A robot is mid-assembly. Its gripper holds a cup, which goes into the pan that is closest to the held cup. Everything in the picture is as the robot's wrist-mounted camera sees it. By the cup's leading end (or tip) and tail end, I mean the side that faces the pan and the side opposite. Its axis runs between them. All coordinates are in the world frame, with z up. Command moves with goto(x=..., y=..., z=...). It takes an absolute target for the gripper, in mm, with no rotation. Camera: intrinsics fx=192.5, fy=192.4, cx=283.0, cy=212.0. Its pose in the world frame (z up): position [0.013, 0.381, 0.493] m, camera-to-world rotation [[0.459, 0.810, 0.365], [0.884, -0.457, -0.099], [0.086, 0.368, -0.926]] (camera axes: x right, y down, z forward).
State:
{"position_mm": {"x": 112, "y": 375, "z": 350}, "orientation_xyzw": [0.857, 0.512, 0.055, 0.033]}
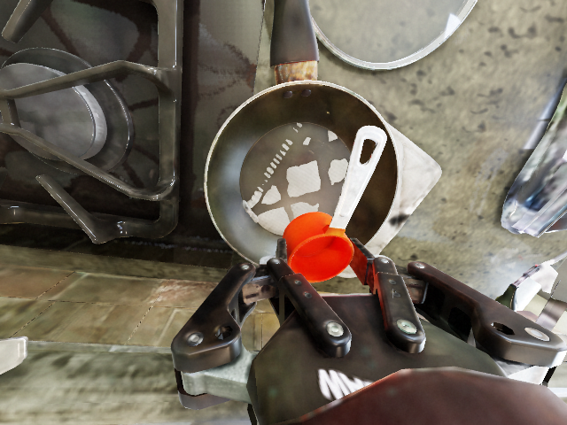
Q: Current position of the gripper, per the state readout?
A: {"x": 112, "y": 375, "z": 350}

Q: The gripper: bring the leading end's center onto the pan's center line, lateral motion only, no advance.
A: goto(x=88, y=389, z=350)

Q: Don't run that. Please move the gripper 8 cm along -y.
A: goto(x=112, y=295, z=350)
